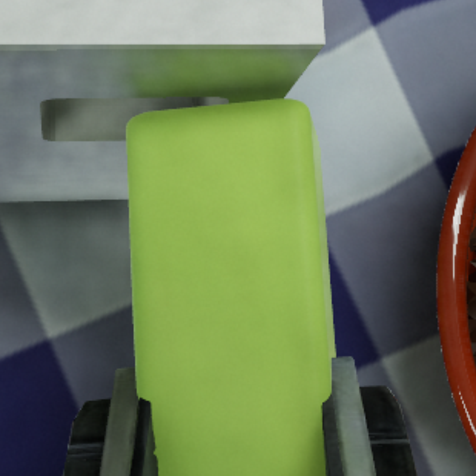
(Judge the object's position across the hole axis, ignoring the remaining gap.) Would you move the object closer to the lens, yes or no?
No
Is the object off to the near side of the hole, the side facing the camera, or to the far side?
near
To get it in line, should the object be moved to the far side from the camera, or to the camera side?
To the far side from the camera, 2.9 mm.
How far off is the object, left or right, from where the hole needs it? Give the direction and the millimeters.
18.5 mm right
